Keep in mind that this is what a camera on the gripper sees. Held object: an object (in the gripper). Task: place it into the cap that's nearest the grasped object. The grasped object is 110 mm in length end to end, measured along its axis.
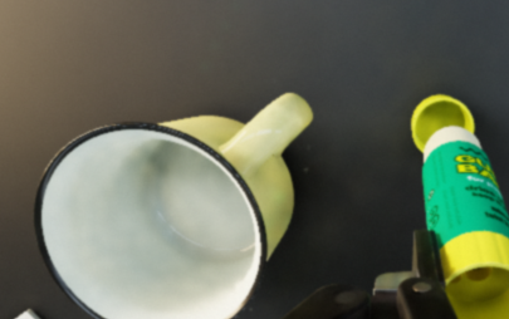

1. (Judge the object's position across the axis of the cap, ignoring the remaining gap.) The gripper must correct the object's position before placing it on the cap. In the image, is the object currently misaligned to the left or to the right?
To the right

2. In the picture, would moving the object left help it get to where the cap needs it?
Yes

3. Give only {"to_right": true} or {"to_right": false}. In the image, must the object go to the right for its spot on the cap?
{"to_right": false}

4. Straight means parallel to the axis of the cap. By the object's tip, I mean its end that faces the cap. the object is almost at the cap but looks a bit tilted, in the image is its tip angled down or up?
its tip is angled up.

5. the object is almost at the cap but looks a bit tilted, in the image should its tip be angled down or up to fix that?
its tip should be angled down.

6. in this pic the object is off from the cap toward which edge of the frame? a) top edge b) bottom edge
b
